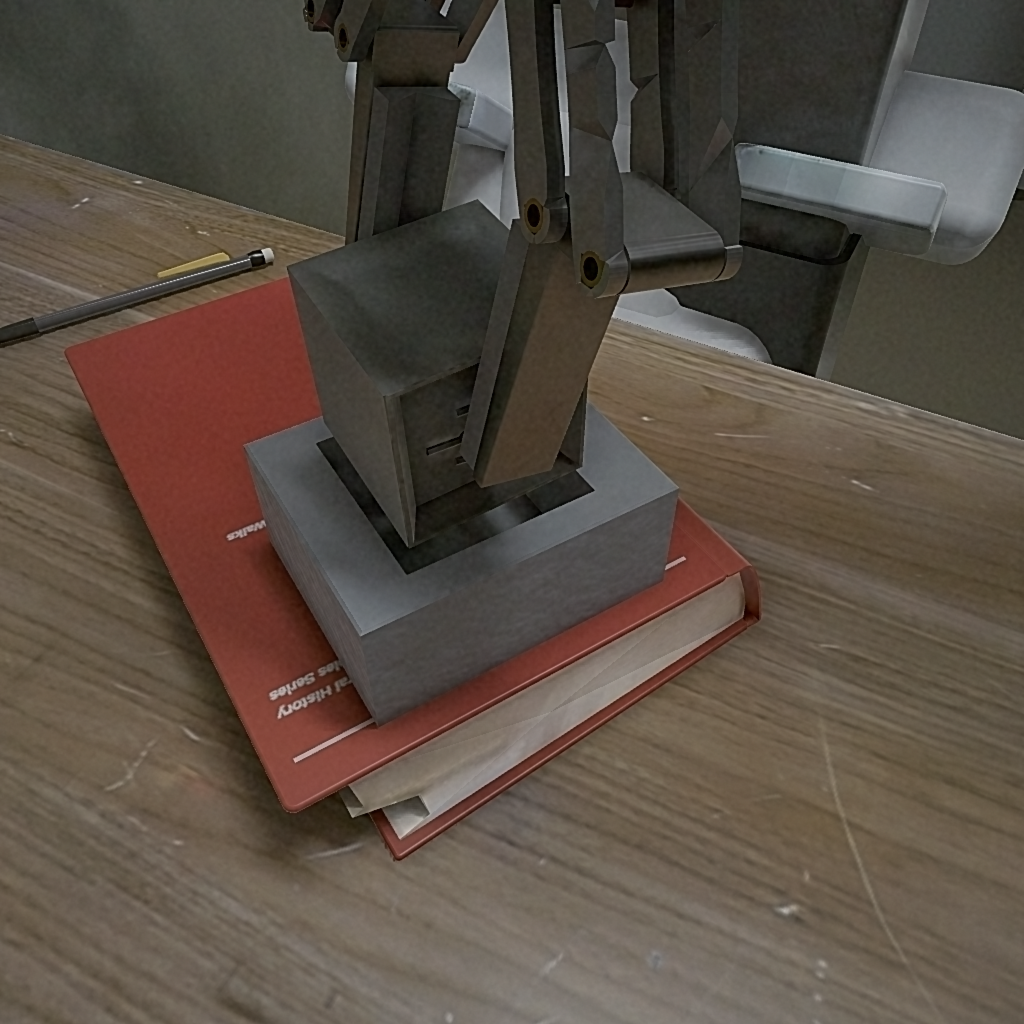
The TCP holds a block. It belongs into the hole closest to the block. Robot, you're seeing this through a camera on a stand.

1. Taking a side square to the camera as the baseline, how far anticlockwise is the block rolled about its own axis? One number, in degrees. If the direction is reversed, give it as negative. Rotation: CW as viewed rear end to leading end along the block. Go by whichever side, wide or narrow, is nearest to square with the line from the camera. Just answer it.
25
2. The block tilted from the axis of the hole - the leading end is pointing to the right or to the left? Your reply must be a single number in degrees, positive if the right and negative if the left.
1
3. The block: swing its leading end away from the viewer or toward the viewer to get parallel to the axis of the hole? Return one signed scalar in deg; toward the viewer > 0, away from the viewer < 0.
5
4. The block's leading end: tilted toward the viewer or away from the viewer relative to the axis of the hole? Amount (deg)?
5 degrees away
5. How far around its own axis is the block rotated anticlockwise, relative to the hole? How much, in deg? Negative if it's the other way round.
0
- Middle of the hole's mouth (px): [451, 466]
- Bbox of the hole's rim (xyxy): [315, 377, 595, 575]
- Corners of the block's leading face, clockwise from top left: [323, 421], [484, 355], [583, 467], [409, 549]
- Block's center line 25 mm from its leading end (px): [444, 378]
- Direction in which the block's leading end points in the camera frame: [0.02, 0.63, 0.78]
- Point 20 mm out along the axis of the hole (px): [447, 412]
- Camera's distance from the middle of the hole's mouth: 27.3 cm
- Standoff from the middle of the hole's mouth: 7.5 mm
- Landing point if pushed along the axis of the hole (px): [451, 463]
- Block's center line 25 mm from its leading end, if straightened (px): [445, 373]
